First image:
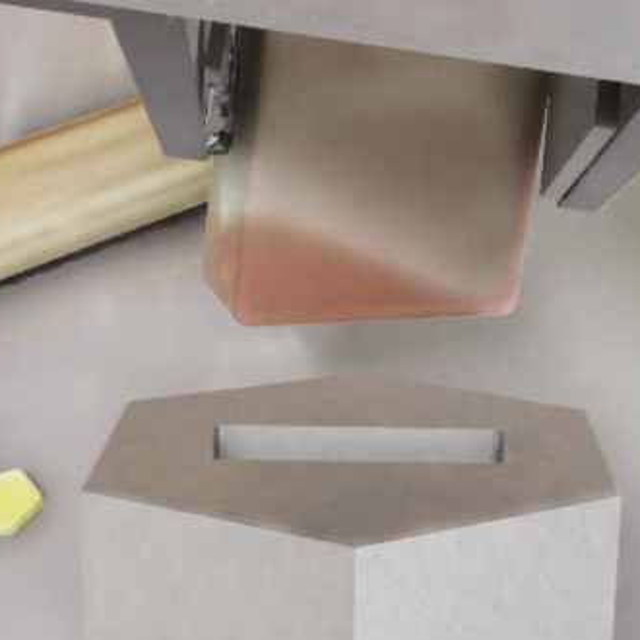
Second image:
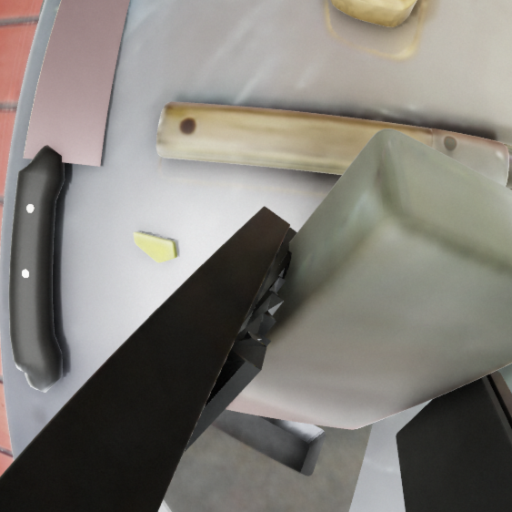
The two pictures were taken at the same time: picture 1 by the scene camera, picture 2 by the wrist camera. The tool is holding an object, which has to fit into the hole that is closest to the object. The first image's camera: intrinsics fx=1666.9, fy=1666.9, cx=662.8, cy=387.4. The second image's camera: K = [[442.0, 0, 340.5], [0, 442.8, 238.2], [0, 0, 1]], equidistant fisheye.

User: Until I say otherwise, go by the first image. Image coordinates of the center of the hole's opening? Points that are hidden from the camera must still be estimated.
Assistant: (360, 443)
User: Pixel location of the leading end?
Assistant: (359, 304)
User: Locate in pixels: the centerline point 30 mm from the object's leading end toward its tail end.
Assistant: (381, 121)
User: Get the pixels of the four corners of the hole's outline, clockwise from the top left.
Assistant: (214, 424), (503, 429), (511, 463), (203, 459)
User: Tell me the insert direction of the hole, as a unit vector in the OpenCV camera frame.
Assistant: [-0.07, 0.96, 0.26]
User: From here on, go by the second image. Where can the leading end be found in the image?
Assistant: (280, 390)
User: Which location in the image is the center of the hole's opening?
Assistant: (254, 419)
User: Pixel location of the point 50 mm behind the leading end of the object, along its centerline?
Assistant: (387, 319)
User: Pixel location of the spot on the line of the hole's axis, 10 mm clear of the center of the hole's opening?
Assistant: (265, 408)
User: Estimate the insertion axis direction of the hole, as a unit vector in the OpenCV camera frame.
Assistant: [-0.48, 0.67, 0.57]
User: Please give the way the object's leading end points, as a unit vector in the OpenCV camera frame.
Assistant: [-0.51, 0.53, 0.68]
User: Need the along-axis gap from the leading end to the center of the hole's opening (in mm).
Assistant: 23.3 mm
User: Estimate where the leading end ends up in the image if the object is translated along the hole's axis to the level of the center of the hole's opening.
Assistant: (252, 420)
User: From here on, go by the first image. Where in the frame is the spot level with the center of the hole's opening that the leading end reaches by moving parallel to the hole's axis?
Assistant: (357, 444)
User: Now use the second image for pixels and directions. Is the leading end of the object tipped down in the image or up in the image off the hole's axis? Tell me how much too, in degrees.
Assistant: Up, 10.0 deg
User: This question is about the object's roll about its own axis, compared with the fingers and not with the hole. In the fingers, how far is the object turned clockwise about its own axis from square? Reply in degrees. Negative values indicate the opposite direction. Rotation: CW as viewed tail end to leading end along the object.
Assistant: -21.2
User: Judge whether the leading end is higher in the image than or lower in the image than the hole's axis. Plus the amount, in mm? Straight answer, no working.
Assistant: Lower, 0.3 mm
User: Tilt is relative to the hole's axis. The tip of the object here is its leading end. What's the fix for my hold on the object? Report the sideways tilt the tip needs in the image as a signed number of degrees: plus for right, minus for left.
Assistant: 2.5°
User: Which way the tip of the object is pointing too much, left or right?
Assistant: It points too much to the left.
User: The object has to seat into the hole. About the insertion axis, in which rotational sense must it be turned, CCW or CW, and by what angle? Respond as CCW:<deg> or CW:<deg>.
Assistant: CW:22.2
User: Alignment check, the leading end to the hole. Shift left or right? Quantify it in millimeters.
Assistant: Right, 0.6 mm
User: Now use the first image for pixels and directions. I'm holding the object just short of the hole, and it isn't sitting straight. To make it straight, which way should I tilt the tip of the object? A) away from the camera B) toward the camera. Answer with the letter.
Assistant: B
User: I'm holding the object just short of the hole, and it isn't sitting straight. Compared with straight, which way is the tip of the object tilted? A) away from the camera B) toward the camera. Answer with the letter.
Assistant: A
